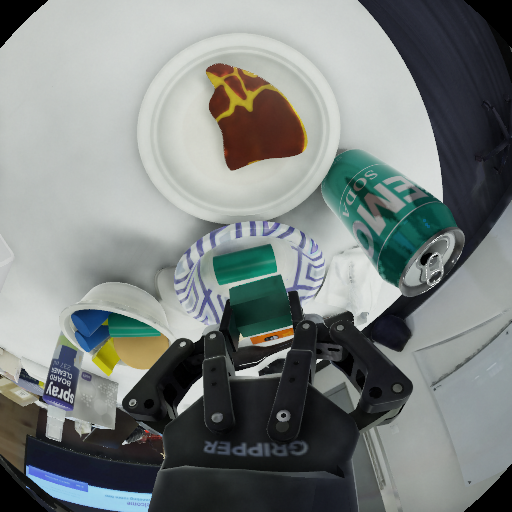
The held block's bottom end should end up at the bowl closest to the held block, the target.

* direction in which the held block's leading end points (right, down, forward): [-0.14, -0.64, 0.75]
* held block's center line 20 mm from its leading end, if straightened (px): (263, 305)
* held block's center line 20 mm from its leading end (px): (262, 305)
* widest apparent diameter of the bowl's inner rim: 130 px
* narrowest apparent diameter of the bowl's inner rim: 87 px
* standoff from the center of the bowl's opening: 22.3 mm
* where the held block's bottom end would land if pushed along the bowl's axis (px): (254, 268)
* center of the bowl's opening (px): (253, 289)
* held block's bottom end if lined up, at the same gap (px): (256, 307)
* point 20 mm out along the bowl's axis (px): (256, 305)
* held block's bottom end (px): (258, 286)
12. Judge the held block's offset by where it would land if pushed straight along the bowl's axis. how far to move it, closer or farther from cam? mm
farther, 28.5 mm
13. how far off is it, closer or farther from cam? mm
closer, 28.5 mm
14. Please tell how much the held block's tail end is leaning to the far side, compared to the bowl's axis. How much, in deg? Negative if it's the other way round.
-1
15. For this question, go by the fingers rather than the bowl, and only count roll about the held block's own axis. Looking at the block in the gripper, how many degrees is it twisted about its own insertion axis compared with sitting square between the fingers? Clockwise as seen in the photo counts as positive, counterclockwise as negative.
-4°
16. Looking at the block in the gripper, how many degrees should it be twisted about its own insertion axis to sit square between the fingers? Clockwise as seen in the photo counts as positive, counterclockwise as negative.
4°
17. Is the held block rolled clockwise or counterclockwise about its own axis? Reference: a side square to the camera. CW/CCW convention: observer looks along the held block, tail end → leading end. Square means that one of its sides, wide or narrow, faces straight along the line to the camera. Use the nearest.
counterclockwise
